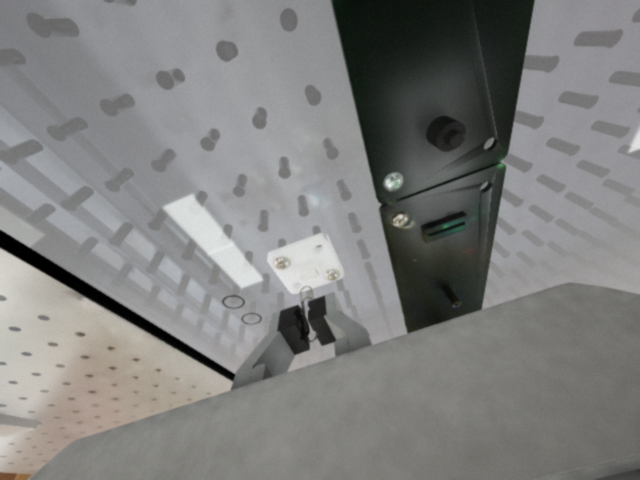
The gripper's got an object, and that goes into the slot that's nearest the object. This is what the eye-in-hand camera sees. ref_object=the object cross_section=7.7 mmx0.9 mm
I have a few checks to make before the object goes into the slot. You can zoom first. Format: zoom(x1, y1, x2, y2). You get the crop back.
zoom(260, 230, 360, 330)
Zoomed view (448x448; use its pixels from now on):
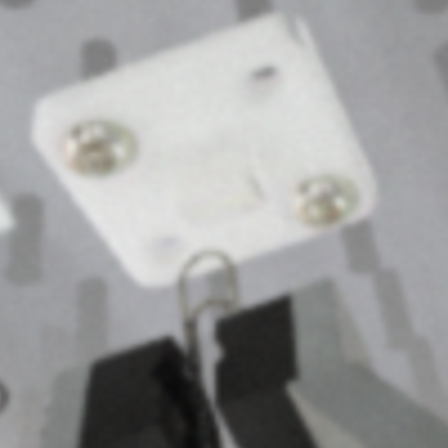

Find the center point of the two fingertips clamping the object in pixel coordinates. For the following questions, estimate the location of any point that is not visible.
(218, 357)

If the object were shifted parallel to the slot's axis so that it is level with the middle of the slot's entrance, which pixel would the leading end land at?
(197, 210)

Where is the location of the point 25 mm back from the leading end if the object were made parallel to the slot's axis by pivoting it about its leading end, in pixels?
(220, 420)

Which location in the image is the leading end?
(202, 252)

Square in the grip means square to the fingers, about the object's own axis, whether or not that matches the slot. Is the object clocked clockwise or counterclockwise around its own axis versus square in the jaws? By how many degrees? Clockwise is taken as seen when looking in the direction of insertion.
Hard to tell from this view: probably between 8° clockwise and 20° counterclockwise. A closer look or another angle would help.

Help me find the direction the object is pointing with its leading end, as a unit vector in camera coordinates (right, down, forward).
[-0.16, -0.65, 0.75]

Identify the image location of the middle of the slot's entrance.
(221, 205)

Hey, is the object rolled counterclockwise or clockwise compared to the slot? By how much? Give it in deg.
Unclear from this view: probably between 3° clockwise and 26° counterclockwise. I'd look again from closer, or from another side.

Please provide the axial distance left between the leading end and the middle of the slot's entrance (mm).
7.5 mm
